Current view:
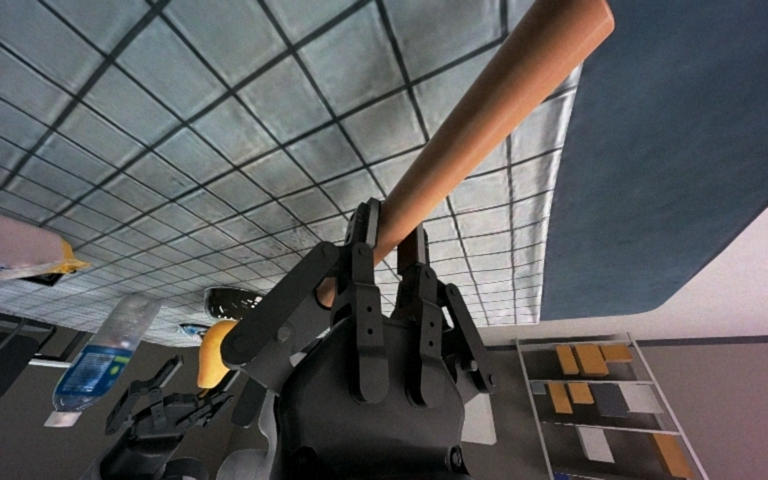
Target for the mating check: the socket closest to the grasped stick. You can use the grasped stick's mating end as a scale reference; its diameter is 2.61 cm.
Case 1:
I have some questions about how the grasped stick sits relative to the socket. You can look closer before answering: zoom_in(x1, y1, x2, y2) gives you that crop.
zoom_in(270, 250, 370, 350)
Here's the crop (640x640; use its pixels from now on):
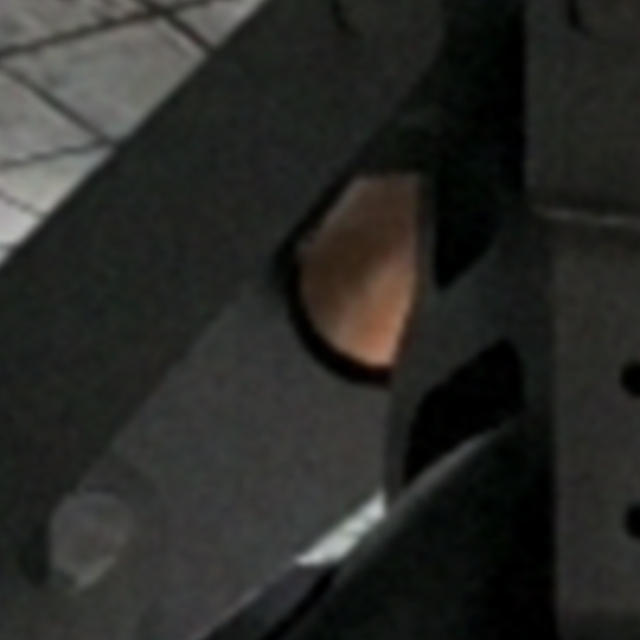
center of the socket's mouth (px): (378, 293)
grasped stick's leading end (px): (380, 285)
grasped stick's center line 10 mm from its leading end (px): (402, 260)
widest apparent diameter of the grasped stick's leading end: 164 px
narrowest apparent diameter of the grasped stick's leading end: 150 px
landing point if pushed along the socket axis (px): (374, 291)
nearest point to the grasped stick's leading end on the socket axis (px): (384, 287)

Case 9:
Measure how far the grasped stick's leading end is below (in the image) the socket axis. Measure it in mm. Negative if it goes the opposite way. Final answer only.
0
